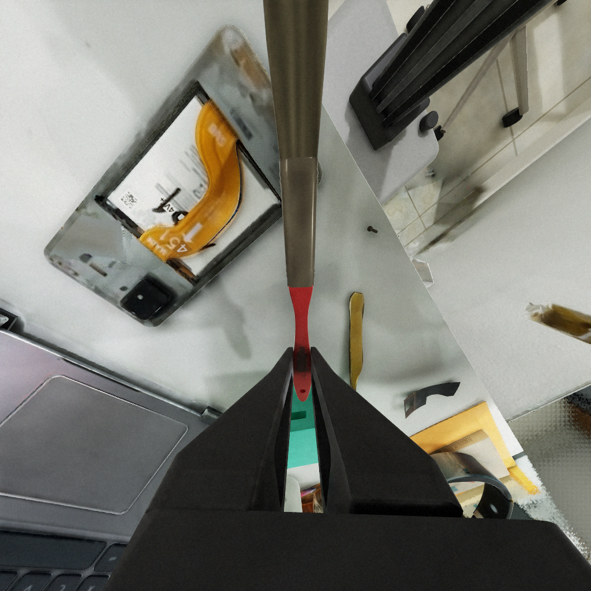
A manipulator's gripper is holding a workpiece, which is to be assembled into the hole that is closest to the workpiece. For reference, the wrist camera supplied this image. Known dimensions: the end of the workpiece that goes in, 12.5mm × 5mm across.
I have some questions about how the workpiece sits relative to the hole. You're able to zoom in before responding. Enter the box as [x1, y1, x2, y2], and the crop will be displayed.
[270, 310, 380, 420]
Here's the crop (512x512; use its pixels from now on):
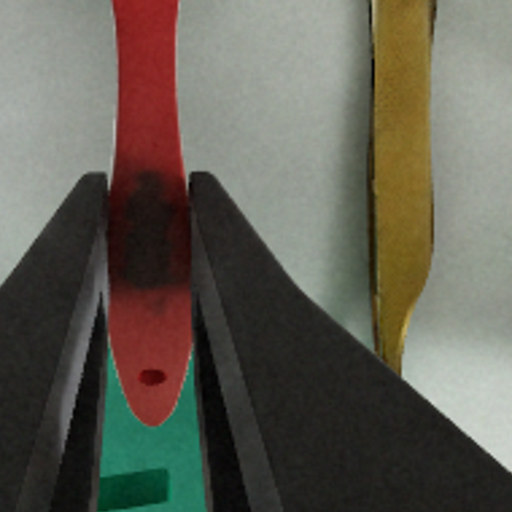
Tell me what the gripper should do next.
Swing the workpiece's back end 7.5° further from the camera, pivoting on its leading end. Turn it 7.6° anticlockwise, as seen from its back end. Move the workpiece 3.6 mm to the left and 1.7 mm nearer to the camera. Then slide it straight in.
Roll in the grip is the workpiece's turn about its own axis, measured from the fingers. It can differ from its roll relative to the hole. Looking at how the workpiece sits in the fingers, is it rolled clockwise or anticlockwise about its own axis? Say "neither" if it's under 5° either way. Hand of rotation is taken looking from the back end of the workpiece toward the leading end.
neither
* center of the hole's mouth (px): [132, 489]
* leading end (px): [152, 412]
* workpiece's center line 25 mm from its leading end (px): [150, 318]
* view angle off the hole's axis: 31.4°
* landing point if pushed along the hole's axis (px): [153, 478]
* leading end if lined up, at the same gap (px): [130, 423]
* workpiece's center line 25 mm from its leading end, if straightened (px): [150, 298]
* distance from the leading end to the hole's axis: 3.9 mm
